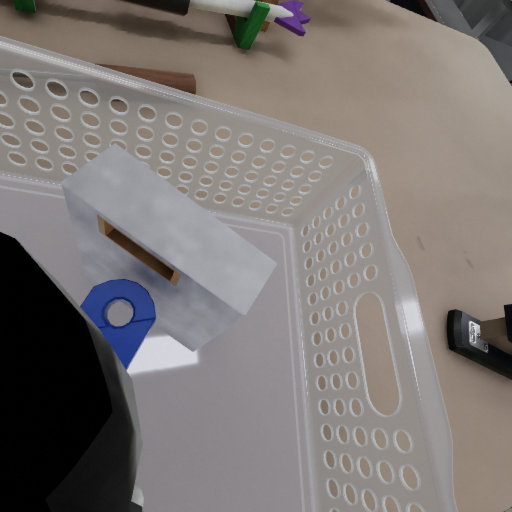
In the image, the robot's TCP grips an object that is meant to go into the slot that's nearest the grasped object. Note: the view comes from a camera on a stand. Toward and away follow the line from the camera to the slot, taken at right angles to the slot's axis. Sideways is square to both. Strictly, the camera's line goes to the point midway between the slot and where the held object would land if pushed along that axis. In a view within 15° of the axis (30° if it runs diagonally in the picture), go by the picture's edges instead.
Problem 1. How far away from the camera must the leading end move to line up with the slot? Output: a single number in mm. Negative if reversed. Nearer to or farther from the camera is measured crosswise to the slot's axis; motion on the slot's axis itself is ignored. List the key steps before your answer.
Leading end at (139, 284), slot at (138, 252)
Gap along the axis ≈ 3.4 mm
Pushed straight in, it lands at (145, 278)
Its miss has a component of 15.5 px further from the camera
Scale that way ≈ 0.94 px/mm
Offset = 15.5 / 0.94 = 16.5 mm
Answer: -16.5

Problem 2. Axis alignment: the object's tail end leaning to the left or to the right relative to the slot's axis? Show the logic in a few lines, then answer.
Leading end at (139, 284)
10 mm back along its center line: (123, 308)
If it were straight, that would be at (120, 305)
The difference has a component of 3.9 px to the right
At about 2.86 px/mm, that's 3.9 / 2.86 = 1.4 mm
Its tail end leans asin(1.4 / 10) = 8° that way, so its leading end points to the left
Answer: Right

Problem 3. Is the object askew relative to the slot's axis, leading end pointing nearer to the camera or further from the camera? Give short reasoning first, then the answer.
If it were straight, the object would be seen about 74° from end-on
It's seen about 85° from end-on
Its tail end leans 85 - 74 = 11° further from the camera, so its leading end points nearer to the camera
Answer: Nearer

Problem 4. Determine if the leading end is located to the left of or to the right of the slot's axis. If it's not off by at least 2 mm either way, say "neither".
Right

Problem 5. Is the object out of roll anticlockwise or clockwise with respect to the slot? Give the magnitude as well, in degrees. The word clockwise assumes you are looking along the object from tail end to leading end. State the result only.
Anticlockwise, 1 degree

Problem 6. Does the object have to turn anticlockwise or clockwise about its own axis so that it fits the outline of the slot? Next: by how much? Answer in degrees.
Clockwise, 1 degree

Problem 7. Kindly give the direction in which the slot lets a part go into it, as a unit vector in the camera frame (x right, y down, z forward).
[0.47, -0.70, 0.53]

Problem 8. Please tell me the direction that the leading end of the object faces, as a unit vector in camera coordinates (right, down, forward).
[0.46, -0.82, 0.34]

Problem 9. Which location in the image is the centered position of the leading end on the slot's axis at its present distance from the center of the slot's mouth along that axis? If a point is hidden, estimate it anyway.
(131, 259)
